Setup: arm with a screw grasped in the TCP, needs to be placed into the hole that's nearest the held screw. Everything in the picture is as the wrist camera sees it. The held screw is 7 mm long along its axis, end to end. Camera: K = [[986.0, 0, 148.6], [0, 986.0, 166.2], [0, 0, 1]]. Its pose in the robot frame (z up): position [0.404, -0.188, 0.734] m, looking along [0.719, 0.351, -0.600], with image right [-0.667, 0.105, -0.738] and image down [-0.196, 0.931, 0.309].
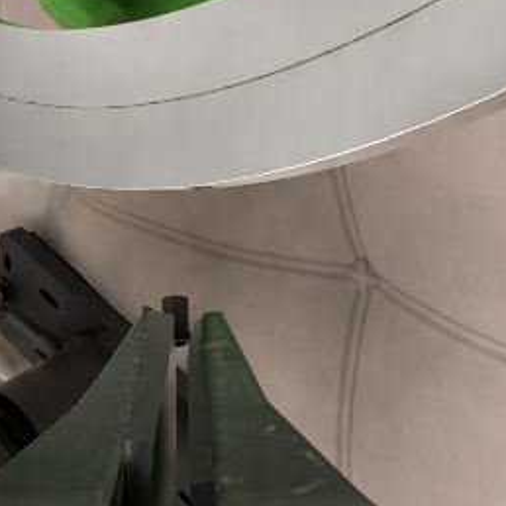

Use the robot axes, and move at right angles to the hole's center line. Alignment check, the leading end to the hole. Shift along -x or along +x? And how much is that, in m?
0.003 m -x
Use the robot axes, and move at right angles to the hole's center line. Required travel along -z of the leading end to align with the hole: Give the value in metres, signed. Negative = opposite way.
0.004
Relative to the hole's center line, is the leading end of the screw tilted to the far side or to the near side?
far side
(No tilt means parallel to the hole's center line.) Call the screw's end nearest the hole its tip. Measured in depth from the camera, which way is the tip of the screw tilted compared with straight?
Away from the camera
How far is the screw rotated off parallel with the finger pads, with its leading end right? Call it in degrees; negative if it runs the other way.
-3
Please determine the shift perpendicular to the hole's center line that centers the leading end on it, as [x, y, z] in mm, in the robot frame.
[-3.3, 0.3, -3.7]
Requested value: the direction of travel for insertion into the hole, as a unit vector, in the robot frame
[0.27, -0.91, -0.32]
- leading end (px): [174, 299]
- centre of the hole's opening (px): [201, 187]
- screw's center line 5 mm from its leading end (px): [176, 330]
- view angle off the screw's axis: 70 deg
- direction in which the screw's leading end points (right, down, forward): [-0.03, -0.89, 0.46]
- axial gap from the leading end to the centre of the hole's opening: 0.017 m
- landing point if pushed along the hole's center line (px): [170, 188]
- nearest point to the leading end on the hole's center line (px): [206, 298]
